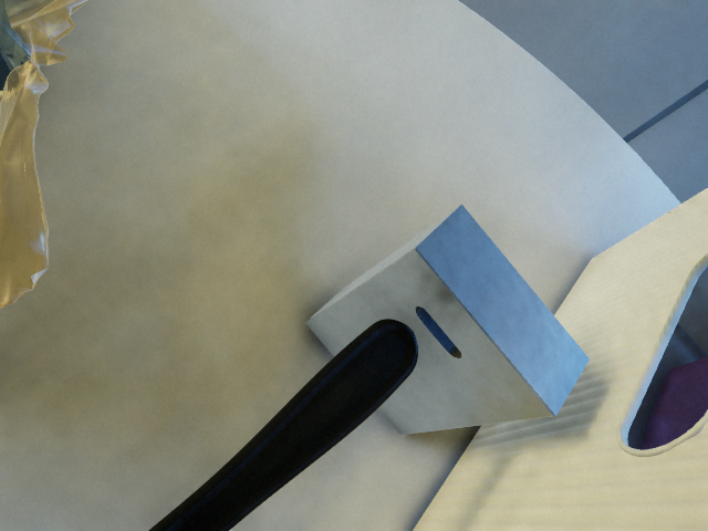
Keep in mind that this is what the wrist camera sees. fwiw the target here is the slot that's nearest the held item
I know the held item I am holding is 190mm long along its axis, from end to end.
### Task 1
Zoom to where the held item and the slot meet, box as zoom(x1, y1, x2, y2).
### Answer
zoom(220, 180, 570, 530)
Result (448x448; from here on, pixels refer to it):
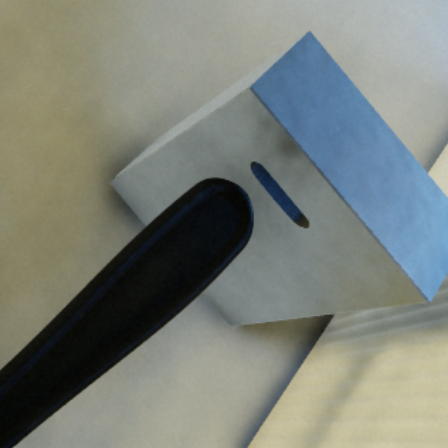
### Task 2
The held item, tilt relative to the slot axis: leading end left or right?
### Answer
Right
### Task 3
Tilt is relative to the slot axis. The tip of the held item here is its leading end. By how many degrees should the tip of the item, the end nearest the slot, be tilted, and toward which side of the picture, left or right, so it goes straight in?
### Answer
4° to the left
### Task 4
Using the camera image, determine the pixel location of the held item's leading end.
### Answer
x=243, y=193
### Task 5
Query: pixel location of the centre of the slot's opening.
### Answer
x=278, y=195
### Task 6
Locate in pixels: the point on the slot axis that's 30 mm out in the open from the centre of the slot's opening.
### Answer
x=207, y=276
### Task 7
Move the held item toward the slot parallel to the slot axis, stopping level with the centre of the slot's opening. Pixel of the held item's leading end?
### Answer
x=259, y=175
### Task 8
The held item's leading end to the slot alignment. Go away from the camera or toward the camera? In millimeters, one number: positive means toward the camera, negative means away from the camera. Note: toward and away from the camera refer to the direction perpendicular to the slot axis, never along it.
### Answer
-1
